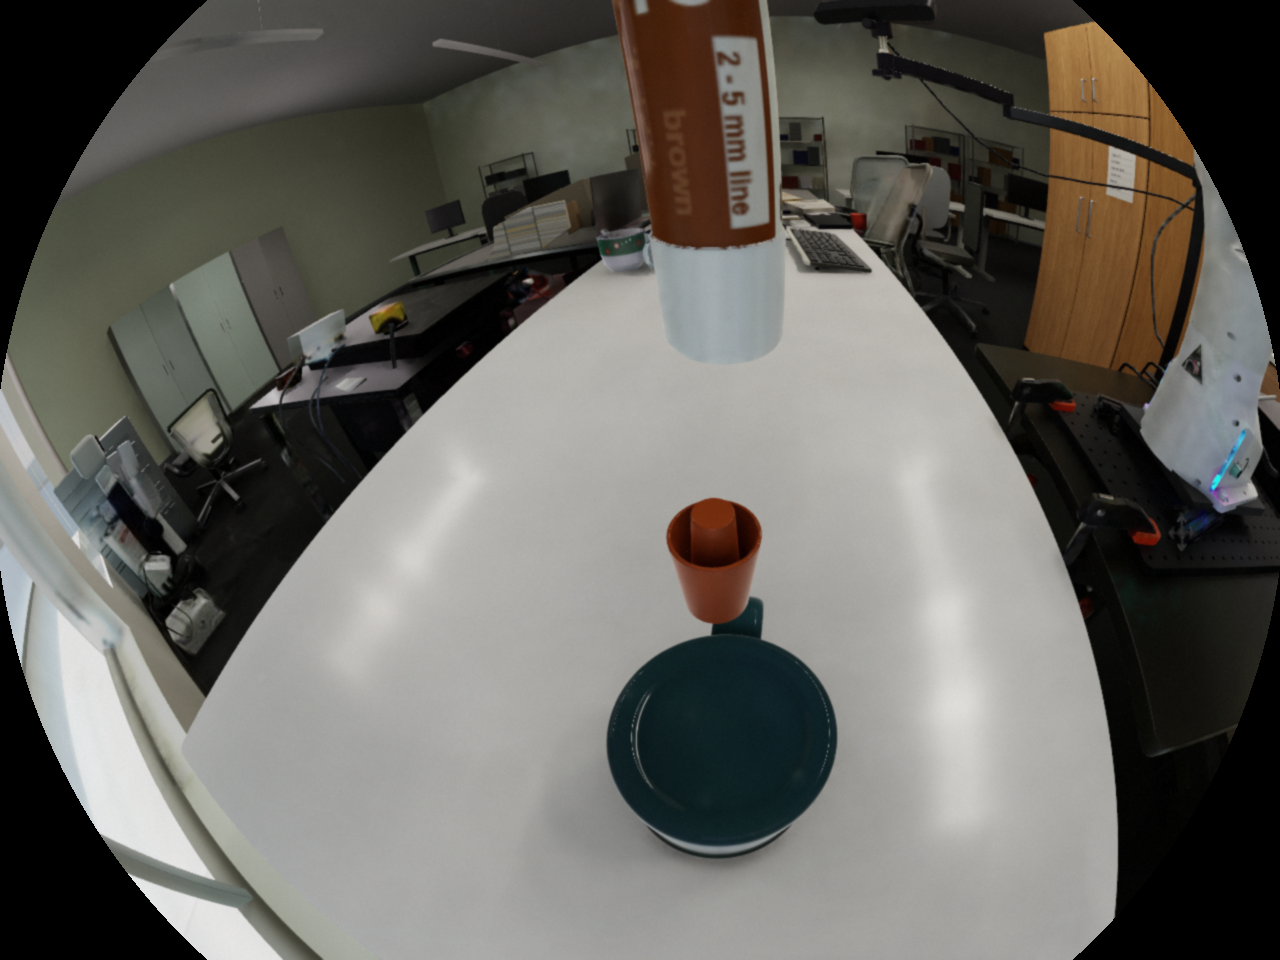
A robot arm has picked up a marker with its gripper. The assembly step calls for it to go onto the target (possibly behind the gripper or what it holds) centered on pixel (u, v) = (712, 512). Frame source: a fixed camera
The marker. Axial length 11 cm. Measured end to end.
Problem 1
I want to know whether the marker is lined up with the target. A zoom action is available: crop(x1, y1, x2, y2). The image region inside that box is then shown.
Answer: crop(410, 120, 1000, 710)
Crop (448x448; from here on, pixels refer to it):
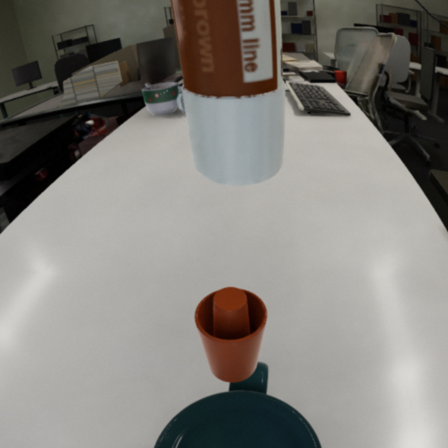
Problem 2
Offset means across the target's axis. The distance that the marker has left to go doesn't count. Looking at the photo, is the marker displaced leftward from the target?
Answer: No
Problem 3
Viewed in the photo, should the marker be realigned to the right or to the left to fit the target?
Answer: Left
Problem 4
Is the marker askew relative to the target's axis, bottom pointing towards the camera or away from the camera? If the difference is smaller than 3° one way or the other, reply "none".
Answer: away
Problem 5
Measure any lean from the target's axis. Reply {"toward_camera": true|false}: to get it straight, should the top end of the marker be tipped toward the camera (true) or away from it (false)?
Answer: {"toward_camera": false}
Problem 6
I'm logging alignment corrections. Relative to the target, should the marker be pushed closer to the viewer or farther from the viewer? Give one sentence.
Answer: It should be pushed closer to the viewer.
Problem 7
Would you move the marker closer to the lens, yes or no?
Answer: Yes
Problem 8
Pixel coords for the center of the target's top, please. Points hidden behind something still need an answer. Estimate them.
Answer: x=229, y=298
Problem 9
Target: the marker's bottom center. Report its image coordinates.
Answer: x=238, y=162
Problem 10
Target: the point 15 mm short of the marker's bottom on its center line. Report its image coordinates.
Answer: x=234, y=90
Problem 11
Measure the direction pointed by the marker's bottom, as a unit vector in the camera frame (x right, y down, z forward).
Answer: [0.14, 0.66, 0.74]
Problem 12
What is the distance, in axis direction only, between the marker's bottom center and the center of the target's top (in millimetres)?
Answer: 33
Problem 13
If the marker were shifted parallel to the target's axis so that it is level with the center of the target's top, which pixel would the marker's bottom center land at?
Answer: x=243, y=286
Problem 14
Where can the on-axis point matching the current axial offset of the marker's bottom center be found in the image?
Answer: x=220, y=171
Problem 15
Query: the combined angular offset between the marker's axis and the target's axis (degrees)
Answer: 8
